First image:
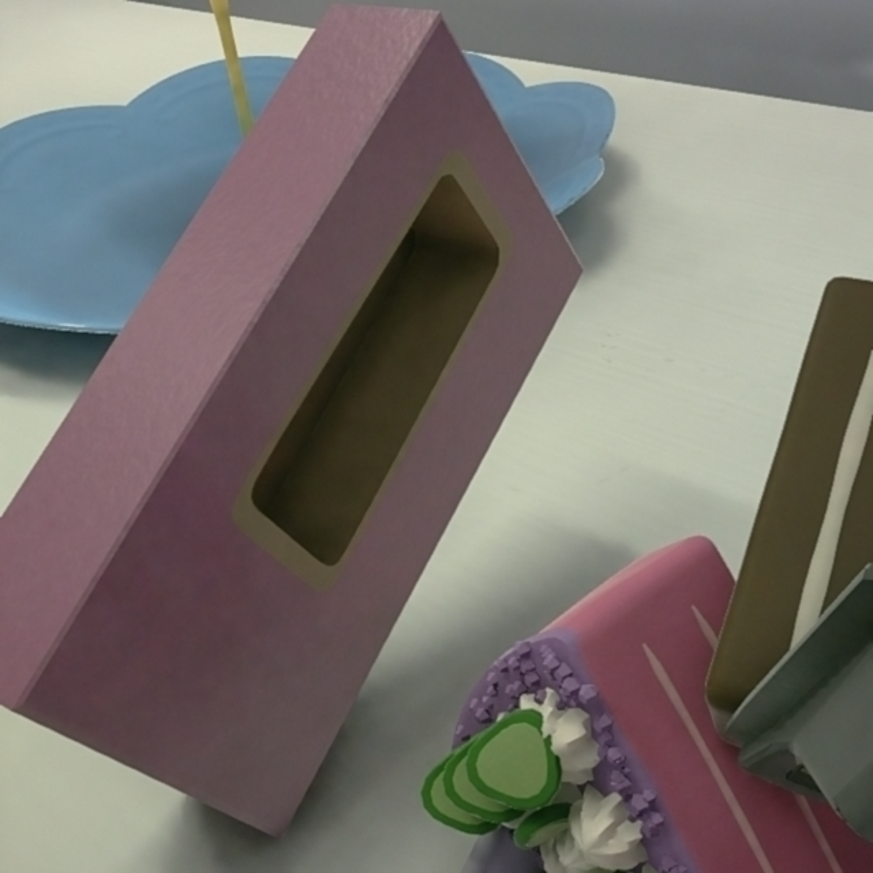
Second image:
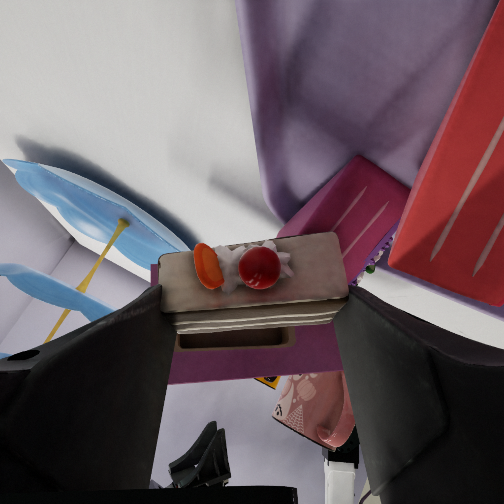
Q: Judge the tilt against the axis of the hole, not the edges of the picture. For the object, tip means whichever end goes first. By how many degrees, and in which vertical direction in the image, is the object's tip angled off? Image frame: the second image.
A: 7.9° down
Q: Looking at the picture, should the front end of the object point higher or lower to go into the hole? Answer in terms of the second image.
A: higher
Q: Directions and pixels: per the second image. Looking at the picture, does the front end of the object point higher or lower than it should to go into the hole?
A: lower
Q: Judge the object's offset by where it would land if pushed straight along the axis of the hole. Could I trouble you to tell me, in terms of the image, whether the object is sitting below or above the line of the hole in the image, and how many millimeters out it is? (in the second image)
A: Above, 4 mm
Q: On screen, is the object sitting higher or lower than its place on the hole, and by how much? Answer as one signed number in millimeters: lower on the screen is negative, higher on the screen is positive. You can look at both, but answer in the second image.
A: +4 mm
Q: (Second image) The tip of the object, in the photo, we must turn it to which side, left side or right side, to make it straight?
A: left
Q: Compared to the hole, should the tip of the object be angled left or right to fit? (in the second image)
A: Left.
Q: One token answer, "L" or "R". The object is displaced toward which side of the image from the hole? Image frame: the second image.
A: R
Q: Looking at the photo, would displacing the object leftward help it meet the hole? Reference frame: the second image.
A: Yes
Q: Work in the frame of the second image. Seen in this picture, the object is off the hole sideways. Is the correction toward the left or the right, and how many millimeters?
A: Toward the left, 2 mm
